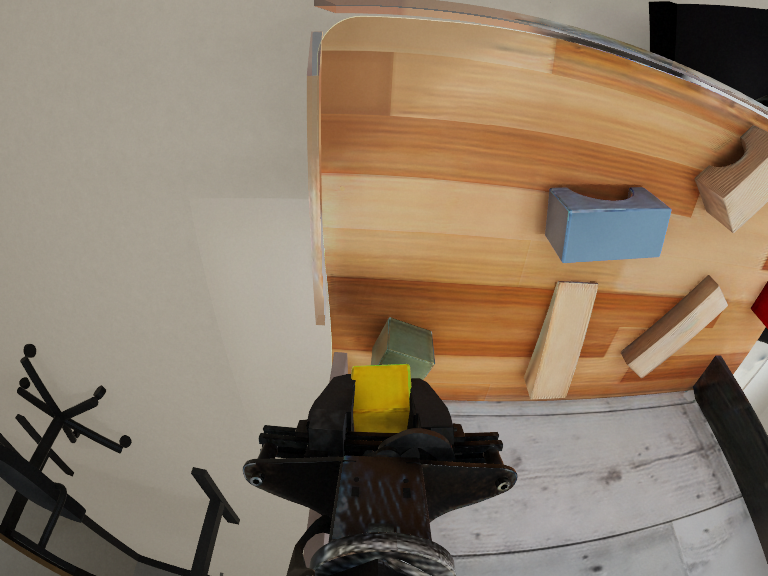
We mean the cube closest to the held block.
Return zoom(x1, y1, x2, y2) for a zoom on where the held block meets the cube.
zoom(290, 270, 480, 460)
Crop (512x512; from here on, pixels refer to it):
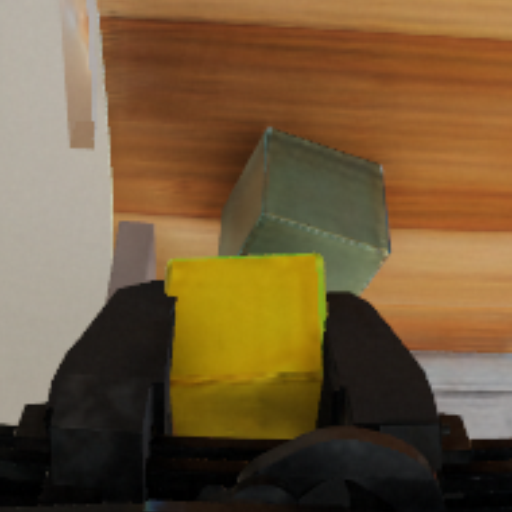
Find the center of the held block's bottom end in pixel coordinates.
(249, 303)
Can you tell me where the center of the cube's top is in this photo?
(300, 277)
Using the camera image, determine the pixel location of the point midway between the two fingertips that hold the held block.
(246, 346)
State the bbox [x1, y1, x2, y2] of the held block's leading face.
[165, 248, 326, 350]
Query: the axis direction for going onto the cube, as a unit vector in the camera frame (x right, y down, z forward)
[0.03, -0.58, 0.81]
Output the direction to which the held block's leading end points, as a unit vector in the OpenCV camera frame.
[0.01, -0.59, 0.81]
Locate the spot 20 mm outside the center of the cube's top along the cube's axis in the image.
(301, 349)
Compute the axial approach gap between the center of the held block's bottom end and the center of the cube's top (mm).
21.6 mm
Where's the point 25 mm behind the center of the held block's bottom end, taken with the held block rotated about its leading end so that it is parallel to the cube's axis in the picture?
(245, 409)
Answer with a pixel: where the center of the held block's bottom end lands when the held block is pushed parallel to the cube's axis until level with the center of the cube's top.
(252, 224)
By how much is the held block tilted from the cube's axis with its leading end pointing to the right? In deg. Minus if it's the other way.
-1
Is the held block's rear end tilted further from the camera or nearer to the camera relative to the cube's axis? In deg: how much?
0°
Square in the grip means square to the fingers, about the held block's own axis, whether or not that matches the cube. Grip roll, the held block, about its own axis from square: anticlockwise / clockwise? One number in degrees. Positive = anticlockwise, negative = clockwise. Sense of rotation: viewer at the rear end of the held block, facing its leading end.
6
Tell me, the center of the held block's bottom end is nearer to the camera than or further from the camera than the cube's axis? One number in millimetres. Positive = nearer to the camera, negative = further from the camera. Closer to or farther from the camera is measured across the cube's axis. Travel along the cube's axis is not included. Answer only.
16.5
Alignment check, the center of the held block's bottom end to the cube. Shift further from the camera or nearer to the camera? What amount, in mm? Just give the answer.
further, 16.5 mm
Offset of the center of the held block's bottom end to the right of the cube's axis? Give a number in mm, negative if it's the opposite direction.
-10.4
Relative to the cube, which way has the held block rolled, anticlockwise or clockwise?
anticlockwise
